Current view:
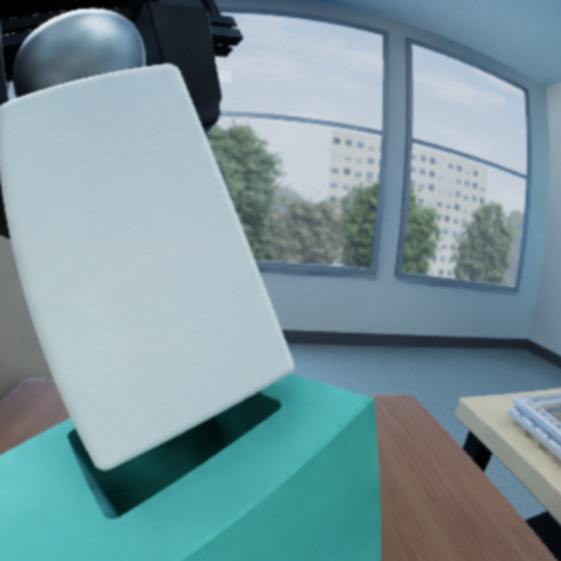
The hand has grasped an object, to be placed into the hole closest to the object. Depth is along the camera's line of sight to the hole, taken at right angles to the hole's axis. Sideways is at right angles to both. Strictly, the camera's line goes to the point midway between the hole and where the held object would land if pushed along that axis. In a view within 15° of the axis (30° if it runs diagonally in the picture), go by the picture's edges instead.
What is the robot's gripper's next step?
Twist the object 10° counterclockwise, as seen from its tail end. Move the object 0.006 m left. Then slide it straight in.
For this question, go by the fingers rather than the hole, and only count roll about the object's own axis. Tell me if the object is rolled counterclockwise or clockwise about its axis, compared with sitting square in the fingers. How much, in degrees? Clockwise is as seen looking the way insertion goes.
9° clockwise
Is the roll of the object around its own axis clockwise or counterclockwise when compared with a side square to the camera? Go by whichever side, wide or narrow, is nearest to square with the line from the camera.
counterclockwise
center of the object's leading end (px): (174, 388)
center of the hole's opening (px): (160, 423)
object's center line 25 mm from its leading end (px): (127, 266)
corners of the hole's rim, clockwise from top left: (65, 433), (192, 365), (286, 403), (108, 523)
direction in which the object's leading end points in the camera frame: [0.26, 0.91, 0.33]
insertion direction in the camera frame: [0.22, 0.92, 0.33]
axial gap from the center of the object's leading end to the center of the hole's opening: 0.006 m
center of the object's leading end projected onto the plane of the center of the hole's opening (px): (185, 413)
